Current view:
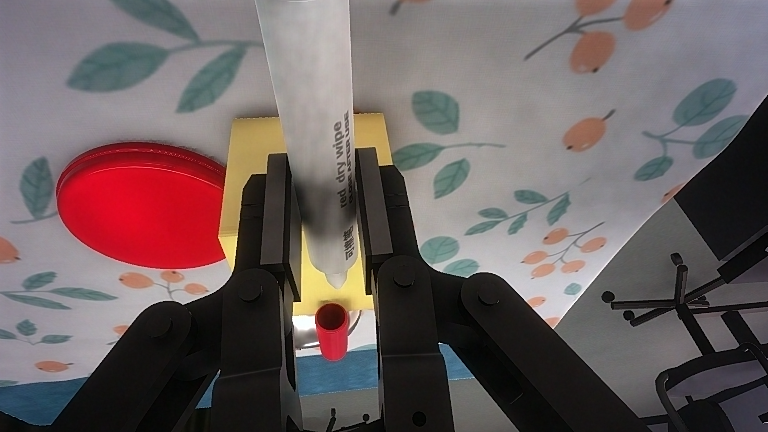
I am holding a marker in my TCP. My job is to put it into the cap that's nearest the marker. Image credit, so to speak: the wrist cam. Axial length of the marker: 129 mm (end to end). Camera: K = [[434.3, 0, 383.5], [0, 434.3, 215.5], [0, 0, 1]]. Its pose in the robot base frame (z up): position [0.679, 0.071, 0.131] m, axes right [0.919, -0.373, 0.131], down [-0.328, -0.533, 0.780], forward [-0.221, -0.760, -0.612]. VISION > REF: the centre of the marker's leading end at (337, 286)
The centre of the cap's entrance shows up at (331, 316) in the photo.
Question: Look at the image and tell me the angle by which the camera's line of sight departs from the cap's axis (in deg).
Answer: 26
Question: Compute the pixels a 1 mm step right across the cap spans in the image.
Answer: 2.2
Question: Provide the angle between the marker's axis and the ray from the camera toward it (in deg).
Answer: 27
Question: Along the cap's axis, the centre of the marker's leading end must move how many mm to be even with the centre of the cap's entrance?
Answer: 34 mm
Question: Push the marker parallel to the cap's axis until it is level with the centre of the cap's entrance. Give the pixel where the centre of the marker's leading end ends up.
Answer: (340, 323)
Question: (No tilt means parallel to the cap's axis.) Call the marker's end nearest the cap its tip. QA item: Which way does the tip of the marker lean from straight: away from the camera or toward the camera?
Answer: The tip leans 3° away from the camera.
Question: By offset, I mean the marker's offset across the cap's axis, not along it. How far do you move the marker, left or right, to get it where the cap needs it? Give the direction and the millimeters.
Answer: 4 mm left
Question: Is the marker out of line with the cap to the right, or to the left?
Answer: right
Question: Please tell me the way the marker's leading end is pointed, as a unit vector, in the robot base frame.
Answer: [-0.40, -0.92, -0.04]
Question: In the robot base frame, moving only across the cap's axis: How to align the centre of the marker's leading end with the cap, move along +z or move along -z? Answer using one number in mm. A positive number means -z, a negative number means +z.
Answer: 4
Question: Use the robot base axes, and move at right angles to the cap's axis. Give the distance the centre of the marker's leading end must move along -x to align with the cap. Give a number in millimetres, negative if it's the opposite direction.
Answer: 4
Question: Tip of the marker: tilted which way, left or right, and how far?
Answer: 2° to the right
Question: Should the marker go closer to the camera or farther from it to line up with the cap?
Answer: Farther
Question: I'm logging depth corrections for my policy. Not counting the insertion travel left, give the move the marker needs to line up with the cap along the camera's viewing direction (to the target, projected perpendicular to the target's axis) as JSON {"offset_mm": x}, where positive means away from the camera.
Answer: {"offset_mm": 4}
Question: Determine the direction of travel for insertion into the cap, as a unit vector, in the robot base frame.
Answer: [-0.42, -0.91, 0.01]
